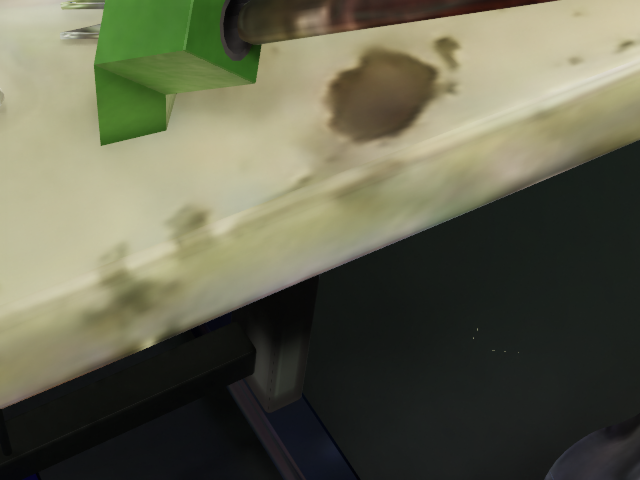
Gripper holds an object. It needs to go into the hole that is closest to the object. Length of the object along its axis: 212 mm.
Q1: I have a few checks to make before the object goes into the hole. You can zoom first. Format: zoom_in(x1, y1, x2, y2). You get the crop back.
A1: zoom_in(180, 0, 390, 210)
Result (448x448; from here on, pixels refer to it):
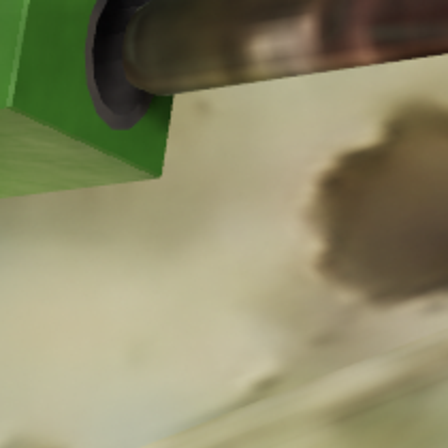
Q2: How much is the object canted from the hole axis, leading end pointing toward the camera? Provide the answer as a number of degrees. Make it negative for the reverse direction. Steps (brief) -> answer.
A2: If it were straight, the object would be seen about 47° from end-on
It's seen about 53° from end-on
Its rear end leans 53 - 47 = 6° away from the camera, so its leading end points toward the camera
Answer: +6
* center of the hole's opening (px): (124, 52)
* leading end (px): (136, 48)
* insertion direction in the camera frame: [-0.76, 0.00, 0.65]
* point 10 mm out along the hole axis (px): (184, 41)
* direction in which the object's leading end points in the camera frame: [-0.82, 0.02, 0.57]
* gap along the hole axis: 2.2 mm
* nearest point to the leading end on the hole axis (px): (137, 50)
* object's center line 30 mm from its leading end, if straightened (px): (327, 15)
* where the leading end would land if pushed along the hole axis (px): (123, 51)
